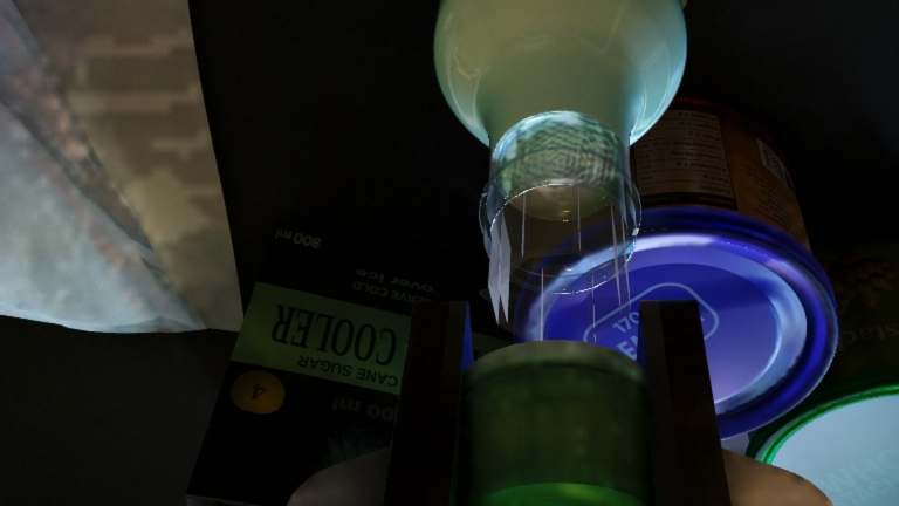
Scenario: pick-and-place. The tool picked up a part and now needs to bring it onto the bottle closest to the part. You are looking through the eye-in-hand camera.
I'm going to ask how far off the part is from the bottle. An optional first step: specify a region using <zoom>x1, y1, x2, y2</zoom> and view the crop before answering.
<zoom>280, 16, 770, 506</zoom>
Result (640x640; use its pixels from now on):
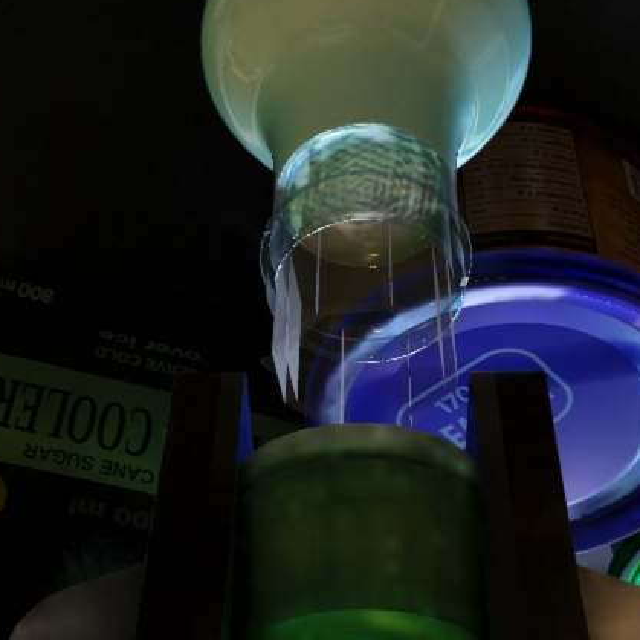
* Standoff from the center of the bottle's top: 19.5 mm
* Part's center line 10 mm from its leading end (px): [359, 587]
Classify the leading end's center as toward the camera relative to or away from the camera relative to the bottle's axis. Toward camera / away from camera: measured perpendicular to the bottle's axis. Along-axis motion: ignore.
Toward
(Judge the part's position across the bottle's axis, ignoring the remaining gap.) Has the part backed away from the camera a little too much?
No
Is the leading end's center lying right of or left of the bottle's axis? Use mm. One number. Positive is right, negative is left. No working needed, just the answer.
-0.9
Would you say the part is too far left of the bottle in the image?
Yes
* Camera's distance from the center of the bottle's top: 15.2 cm
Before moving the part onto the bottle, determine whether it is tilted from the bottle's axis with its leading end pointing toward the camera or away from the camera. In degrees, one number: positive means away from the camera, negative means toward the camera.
-10
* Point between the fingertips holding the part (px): [357, 428]
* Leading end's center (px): [357, 495]
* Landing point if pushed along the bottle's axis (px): [357, 358]
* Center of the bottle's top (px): [365, 369]
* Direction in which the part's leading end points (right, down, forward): [0.04, -0.77, 0.63]
